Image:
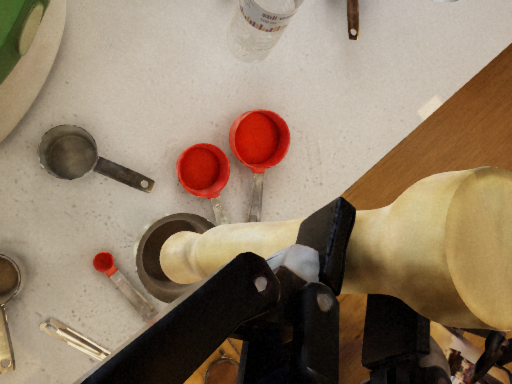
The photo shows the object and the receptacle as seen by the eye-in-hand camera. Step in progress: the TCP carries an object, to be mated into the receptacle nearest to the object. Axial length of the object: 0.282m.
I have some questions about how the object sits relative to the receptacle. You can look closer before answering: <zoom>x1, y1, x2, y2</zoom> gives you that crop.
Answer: <zoom>90, 140, 260, 310</zoom>
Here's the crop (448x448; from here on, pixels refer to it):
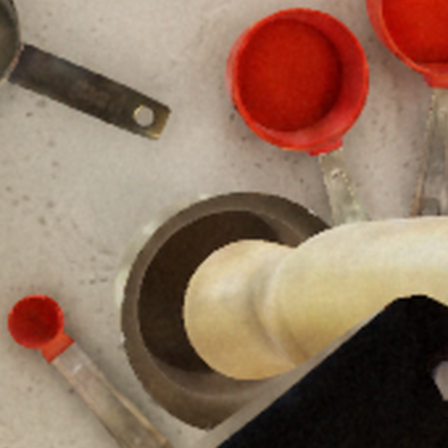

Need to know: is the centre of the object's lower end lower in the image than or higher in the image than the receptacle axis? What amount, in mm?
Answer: higher, 3.1 mm

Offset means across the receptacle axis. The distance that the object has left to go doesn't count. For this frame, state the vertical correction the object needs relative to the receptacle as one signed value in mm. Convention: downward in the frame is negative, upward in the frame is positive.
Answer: -3.1 mm

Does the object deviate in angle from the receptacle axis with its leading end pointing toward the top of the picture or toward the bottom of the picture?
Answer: down

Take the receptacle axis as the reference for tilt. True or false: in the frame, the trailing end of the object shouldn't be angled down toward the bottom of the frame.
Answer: False
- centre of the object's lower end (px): x=251, y=309
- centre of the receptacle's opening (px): x=245, y=312
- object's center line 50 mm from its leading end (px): x=299, y=307
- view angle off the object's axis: 15 degrees
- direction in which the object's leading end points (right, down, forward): [-0.41, 0.14, 0.90]

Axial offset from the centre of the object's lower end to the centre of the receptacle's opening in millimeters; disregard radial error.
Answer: Hard to tell when looking along the axis: roughly 21 to 61 mm. A look from the side would help.
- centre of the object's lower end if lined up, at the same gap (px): x=254, y=319
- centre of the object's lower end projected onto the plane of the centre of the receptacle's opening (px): x=242, y=303
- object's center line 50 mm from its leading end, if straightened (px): x=271, y=323
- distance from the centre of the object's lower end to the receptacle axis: 3.3 mm
